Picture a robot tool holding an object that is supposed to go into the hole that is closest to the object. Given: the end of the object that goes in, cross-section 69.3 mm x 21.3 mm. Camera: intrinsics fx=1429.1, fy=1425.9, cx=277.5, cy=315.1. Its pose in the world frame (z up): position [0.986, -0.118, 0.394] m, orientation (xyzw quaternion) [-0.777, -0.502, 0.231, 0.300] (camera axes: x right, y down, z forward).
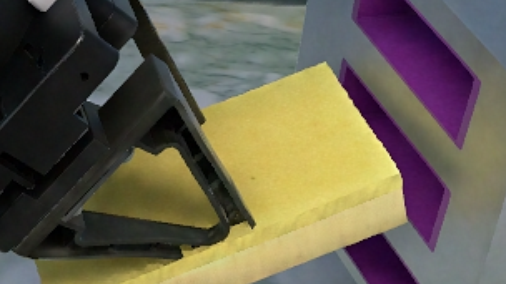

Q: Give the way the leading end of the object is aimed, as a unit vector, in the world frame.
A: [0.07, 0.99, 0.14]
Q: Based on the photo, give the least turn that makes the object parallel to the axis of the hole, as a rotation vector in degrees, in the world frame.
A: [-20, 1, 5]
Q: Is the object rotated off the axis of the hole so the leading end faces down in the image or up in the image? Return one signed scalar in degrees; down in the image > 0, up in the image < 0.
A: -13
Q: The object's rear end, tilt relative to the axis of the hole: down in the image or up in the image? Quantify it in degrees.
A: 13° down
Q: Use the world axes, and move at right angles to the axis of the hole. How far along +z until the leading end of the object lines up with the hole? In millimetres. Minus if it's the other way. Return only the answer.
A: -3.0
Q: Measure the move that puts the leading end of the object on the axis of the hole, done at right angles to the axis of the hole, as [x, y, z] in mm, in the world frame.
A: [4.7, -0.6, -3.0]
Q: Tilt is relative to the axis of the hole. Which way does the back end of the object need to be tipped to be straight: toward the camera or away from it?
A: The back end needs to be tipped toward the camera.
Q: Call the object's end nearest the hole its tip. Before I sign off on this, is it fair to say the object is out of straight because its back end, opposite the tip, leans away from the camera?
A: Yes
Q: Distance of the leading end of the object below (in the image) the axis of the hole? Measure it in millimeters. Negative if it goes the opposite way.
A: -5.3
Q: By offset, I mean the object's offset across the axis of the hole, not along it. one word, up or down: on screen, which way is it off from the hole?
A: up
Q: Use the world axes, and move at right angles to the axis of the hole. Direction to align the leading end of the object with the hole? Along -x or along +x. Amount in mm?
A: 4.7 mm +x
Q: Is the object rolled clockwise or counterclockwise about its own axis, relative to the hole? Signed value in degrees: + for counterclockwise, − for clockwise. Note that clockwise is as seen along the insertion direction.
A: 4
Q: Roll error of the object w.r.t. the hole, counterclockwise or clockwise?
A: Counterclockwise
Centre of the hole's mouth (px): (387,151)
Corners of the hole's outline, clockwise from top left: (347,63), (445,187), (429,245), (336,119)
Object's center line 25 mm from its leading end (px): (296,164)
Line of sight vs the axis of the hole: 62°
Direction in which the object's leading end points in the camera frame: [0.93, -0.36, 0.08]
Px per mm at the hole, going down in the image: 3.1
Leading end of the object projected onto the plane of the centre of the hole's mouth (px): (382,135)
